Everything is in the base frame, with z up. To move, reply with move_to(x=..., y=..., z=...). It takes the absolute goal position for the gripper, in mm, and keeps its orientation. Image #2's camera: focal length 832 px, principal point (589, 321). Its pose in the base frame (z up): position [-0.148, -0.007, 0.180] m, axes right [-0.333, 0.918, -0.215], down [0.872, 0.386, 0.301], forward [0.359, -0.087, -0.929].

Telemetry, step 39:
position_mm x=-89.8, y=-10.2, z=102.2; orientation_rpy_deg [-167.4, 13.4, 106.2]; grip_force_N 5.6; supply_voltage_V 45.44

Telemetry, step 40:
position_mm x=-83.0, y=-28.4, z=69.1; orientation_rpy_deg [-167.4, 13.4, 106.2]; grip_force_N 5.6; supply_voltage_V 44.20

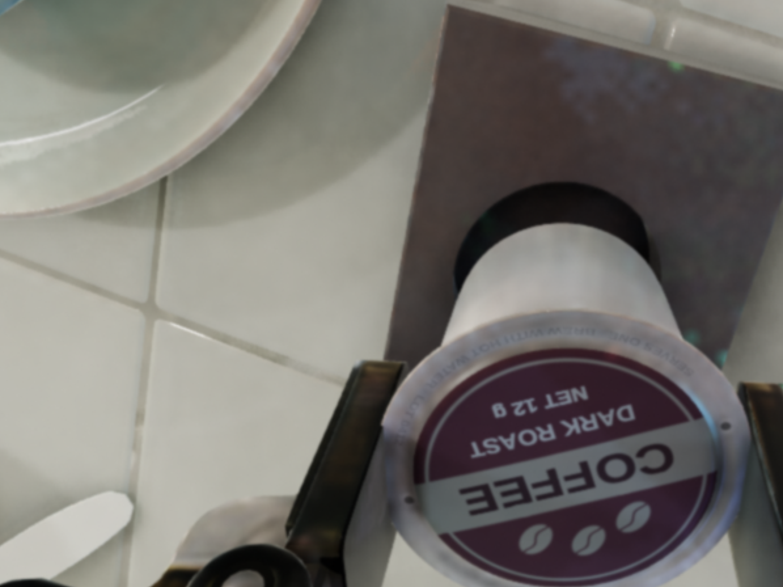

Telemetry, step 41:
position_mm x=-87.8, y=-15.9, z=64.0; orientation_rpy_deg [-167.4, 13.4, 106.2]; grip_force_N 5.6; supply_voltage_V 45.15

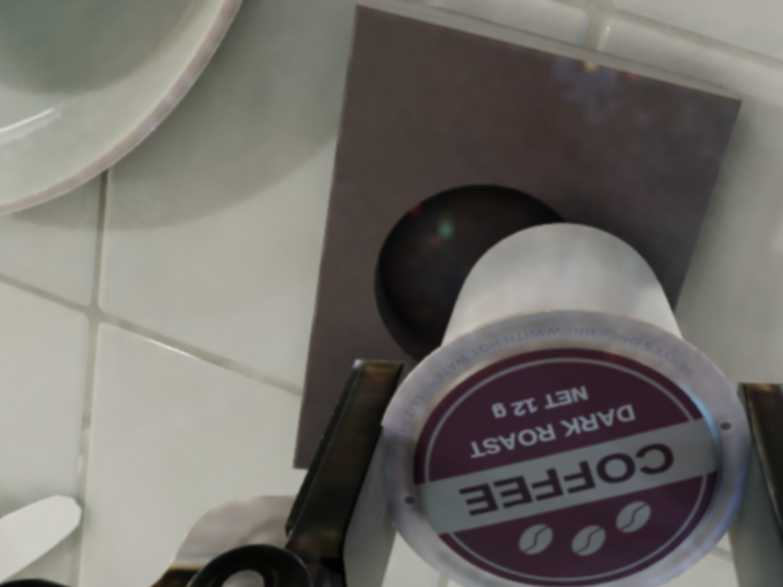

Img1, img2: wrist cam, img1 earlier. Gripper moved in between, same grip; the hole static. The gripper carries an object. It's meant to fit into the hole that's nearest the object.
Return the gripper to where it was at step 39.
move_to(x=-89.8, y=-10.2, z=102.2)
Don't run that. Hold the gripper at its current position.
move_to(x=-87.8, y=-15.9, z=64.0)
